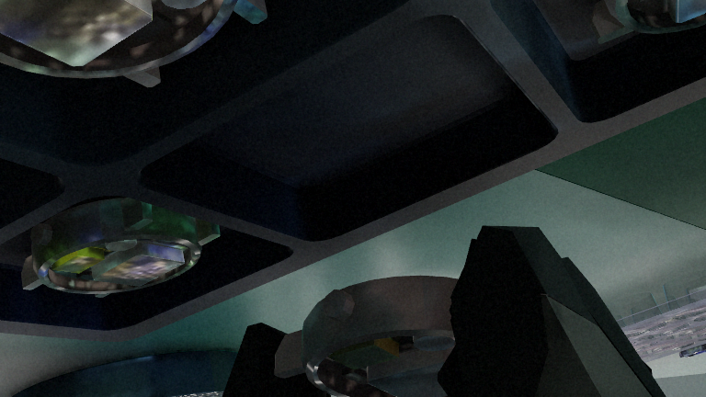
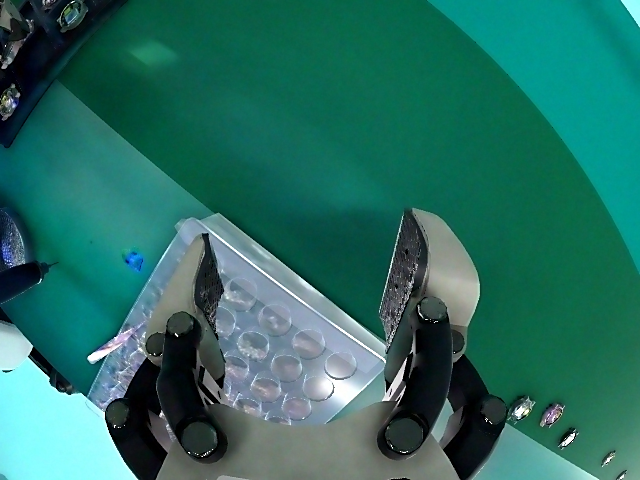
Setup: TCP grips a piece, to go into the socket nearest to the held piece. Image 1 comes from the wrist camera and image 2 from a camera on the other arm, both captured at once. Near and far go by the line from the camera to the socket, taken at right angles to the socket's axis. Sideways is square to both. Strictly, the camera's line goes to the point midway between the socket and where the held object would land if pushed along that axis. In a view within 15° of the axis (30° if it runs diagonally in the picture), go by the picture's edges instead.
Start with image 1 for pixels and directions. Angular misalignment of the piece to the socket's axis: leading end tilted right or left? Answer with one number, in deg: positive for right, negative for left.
+11
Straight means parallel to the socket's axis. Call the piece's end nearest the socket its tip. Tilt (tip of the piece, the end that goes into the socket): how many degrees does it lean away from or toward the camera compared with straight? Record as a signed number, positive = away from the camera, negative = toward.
12°
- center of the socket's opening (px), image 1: (365, 156)
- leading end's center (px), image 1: (410, 318)
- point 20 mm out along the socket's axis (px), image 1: (392, 254)
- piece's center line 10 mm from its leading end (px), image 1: (412, 374)
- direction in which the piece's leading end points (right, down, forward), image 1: [-0.01, -0.84, 0.55]
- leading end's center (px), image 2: (14, 50)
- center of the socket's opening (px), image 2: (32, 56)
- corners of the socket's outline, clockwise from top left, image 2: (41, 23), (56, 50), (25, 92), (12, 62)
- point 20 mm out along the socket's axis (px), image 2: (21, 52)
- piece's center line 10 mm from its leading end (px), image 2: (8, 47)
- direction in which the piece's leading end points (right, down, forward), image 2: [0.22, -0.04, 0.97]
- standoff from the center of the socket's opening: 32.1 mm
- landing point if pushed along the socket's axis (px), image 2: (32, 56)
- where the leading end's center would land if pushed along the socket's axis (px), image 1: (365, 156)
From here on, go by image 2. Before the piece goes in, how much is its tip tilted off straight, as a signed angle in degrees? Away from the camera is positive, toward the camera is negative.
-17°
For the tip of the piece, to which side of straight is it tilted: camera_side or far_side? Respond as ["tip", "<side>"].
["tip", "camera_side"]
